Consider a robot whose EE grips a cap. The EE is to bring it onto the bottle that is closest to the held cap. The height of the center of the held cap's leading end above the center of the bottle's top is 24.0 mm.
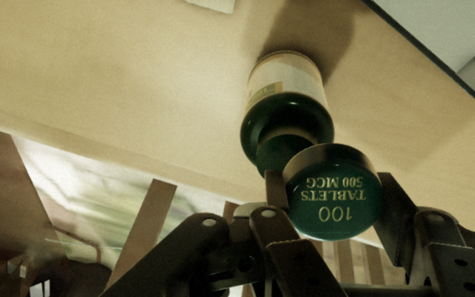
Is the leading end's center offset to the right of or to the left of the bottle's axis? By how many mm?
right, 16.4 mm
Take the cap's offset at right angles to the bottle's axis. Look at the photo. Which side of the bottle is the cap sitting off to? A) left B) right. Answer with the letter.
B
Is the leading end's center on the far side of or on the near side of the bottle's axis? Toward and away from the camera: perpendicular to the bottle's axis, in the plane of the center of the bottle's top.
near side
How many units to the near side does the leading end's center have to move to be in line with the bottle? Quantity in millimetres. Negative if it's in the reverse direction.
-3.1
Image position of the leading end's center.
x=327, y=182
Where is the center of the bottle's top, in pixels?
x=287, y=162
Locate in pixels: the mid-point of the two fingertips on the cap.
x=324, y=190
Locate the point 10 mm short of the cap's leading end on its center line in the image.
x=330, y=197
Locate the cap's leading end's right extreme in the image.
x=376, y=177
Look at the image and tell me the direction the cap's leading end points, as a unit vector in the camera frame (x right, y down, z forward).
[0.08, -0.52, 0.85]
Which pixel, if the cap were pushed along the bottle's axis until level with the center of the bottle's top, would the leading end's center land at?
x=322, y=152
